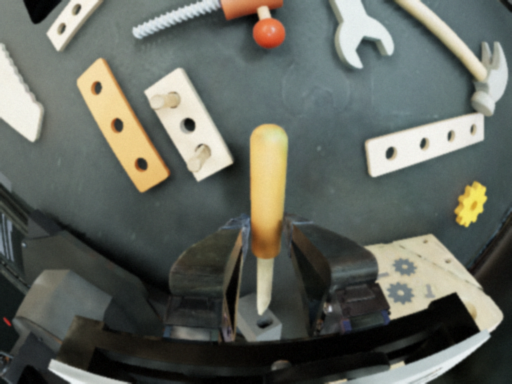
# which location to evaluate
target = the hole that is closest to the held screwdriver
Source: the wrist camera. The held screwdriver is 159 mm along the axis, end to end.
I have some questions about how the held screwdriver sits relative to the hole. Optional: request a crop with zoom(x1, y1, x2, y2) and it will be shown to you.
zoom(220, 270, 320, 370)
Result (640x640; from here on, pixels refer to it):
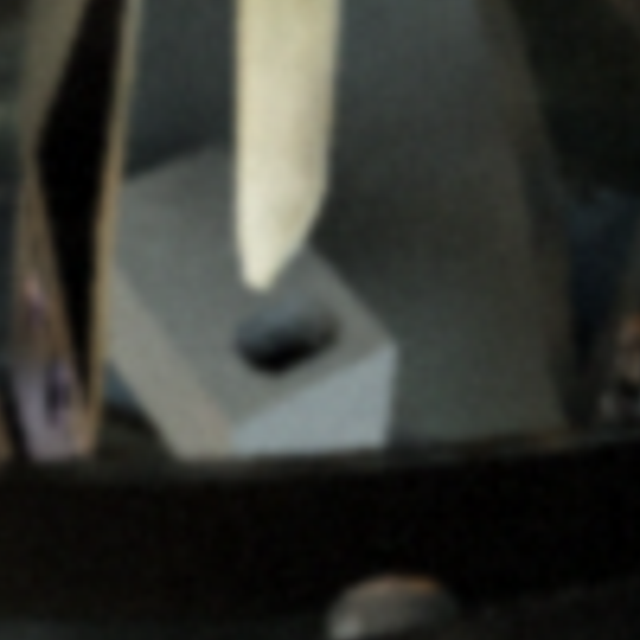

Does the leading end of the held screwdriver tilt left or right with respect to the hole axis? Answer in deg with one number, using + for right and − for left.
-1

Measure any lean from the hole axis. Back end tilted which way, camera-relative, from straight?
Toward the camera.

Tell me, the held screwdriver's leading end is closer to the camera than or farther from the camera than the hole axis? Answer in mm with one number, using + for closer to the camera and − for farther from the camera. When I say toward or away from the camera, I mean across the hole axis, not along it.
-6.2

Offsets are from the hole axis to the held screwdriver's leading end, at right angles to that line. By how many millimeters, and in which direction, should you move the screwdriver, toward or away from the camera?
6.2 mm toward the camera
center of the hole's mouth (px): (287, 334)
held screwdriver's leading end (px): (277, 257)
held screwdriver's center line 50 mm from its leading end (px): (287, 30)
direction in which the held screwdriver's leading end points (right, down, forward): [0.00, 0.88, 0.48]
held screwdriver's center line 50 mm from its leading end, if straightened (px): (282, 5)
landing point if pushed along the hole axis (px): (276, 300)
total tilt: 5°
